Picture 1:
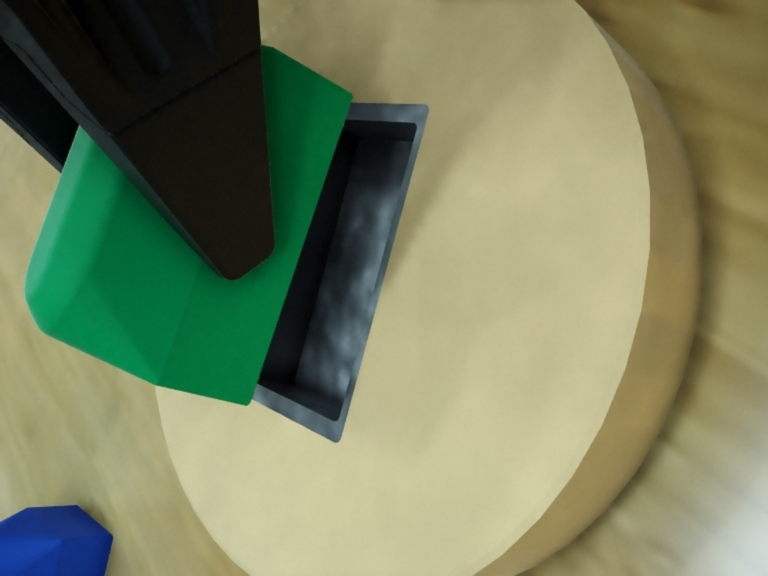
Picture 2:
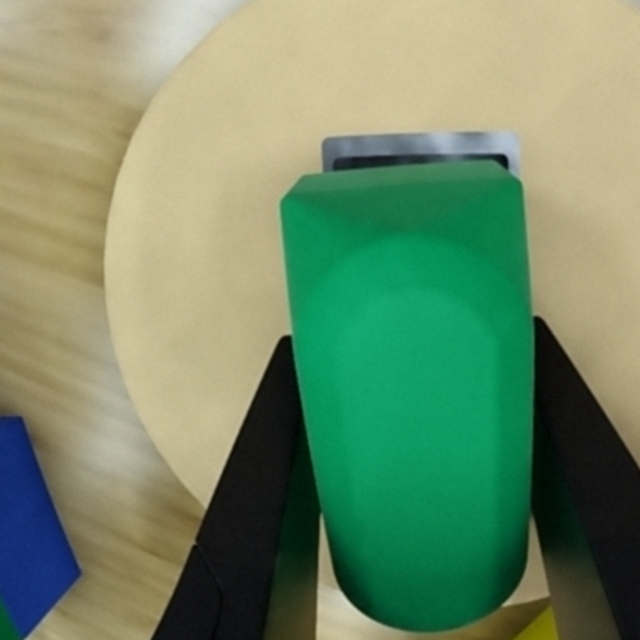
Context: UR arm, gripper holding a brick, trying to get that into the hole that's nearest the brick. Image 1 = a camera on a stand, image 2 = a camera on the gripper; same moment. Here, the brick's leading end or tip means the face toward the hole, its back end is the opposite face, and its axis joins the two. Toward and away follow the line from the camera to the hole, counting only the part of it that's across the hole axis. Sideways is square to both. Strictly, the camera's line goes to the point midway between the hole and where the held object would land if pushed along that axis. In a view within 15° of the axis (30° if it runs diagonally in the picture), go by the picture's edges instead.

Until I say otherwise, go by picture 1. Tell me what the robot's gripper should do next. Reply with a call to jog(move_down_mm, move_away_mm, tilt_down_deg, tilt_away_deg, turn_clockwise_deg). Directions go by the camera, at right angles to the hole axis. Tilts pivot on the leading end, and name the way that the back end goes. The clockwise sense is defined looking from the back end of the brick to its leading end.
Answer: jog(0.3, -0.4, 5, -10, 2)
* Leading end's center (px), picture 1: x=265, y=241
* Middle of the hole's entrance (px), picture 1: x=326, y=260
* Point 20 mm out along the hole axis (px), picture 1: x=257, y=240
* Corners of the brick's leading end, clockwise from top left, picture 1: x=279, y=106, x=355, y=92, x=249, y=407, x=188, y=371
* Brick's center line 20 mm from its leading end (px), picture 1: x=178, y=207
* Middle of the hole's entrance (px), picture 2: x=423, y=322
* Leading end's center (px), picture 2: x=412, y=353
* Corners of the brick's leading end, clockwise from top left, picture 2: x=296, y=175, x=498, y=159, x=504, y=494, x=343, y=508
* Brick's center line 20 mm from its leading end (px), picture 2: x=417, y=410
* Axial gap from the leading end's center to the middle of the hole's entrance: 17.6 mm
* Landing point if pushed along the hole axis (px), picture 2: x=425, y=324
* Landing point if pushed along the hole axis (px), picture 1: x=326, y=258
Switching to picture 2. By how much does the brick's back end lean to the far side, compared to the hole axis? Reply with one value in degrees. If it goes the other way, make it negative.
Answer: 0.6
